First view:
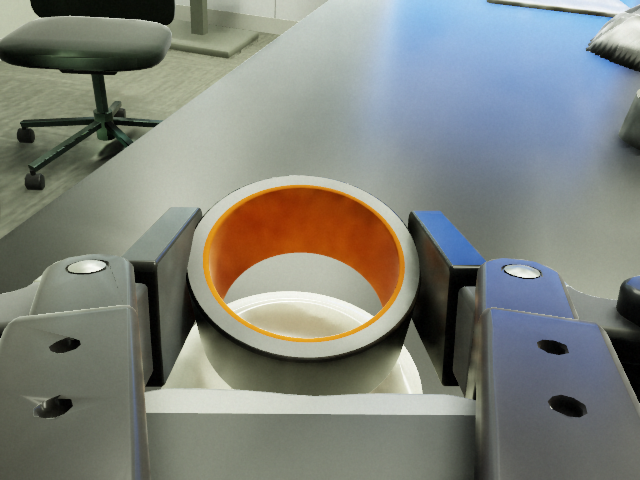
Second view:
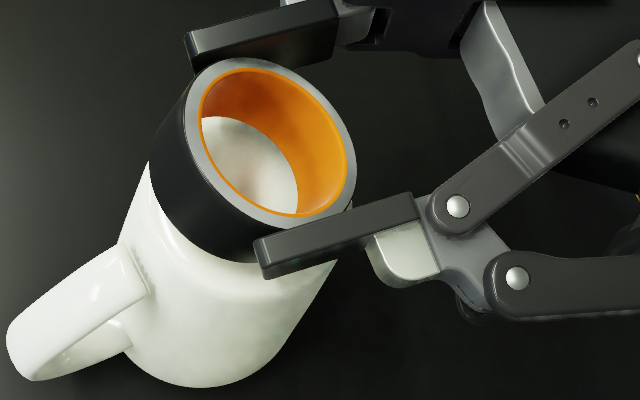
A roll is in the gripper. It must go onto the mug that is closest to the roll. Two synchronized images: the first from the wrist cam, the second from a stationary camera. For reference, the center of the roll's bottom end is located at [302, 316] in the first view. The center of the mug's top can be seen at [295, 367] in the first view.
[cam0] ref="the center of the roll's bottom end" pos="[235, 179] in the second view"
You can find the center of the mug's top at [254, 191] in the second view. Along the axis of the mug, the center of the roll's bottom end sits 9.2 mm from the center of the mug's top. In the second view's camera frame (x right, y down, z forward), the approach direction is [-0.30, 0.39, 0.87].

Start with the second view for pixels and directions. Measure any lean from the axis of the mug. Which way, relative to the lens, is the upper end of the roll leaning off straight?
Away from the lens
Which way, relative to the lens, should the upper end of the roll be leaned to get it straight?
Toward the lens
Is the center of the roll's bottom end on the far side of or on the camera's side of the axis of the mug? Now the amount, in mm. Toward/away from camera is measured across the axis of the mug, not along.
4 mm to the camera's side
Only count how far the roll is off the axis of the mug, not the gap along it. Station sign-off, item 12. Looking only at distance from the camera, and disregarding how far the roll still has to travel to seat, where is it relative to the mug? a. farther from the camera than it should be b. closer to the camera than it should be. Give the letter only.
b
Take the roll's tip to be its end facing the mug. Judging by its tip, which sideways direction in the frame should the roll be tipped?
Right
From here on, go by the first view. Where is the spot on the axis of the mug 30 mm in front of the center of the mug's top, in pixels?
[304, 262]
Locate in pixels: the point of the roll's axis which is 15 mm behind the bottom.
[306, 278]
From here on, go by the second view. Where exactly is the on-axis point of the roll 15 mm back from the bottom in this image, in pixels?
[261, 152]
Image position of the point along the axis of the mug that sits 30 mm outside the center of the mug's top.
[280, 140]
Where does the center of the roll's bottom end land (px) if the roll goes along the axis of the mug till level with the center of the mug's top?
[229, 193]
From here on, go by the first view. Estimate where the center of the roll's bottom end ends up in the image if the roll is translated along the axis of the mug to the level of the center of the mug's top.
[300, 345]
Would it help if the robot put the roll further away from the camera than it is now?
No
